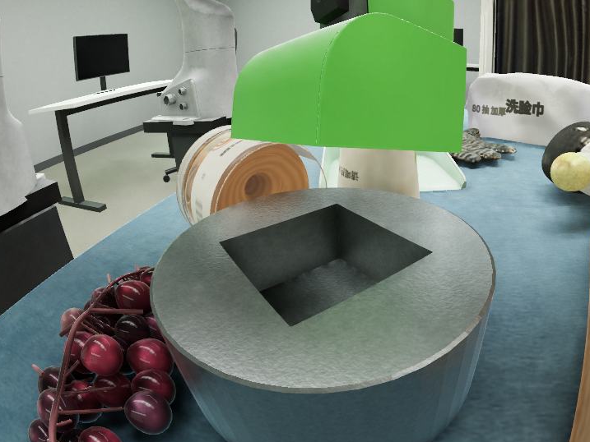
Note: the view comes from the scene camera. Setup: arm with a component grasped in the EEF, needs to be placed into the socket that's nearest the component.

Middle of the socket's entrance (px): [319, 249]
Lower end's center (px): [341, 144]
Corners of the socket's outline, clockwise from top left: [218, 242], [336, 203], [433, 252], [290, 327]
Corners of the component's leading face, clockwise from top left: [230, 138], [352, 143], [461, 153], [318, 146]
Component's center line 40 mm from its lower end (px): [349, 35]
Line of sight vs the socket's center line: 59°
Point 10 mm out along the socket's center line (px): [317, 226]
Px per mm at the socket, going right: 2.5
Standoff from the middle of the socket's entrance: 41.0 mm
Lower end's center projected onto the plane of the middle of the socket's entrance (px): [345, 244]
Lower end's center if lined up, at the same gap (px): [311, 147]
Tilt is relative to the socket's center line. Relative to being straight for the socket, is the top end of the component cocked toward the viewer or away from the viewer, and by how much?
Away from the viewer, 13°
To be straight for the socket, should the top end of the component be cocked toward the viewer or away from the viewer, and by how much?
Toward the viewer, 13°
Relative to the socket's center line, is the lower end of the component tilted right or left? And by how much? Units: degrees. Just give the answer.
Left, 6°
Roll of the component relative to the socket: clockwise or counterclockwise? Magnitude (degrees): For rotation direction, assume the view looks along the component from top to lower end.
Counterclockwise, 1°
